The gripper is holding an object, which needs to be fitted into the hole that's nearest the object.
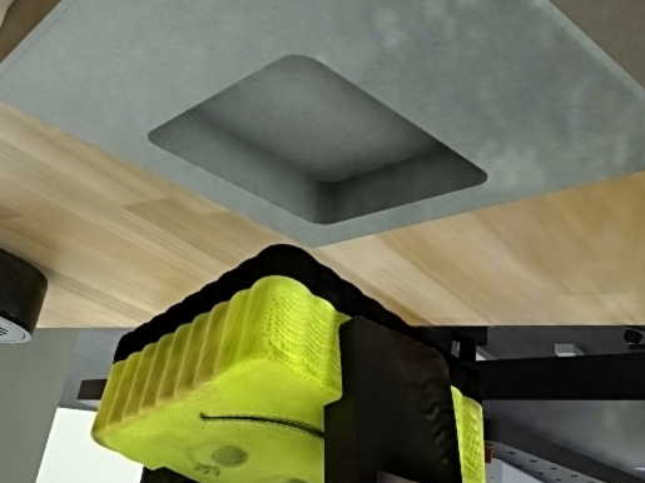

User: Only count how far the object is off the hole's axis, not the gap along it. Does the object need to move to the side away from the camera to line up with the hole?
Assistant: Yes

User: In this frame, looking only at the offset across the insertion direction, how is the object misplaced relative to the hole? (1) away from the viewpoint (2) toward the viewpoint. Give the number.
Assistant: 2

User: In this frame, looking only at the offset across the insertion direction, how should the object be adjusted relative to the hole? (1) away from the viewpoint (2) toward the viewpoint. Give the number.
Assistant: 1

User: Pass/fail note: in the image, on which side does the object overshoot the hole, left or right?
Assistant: Right

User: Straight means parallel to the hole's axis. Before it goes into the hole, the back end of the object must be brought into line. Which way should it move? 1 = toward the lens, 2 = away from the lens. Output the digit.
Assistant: 2
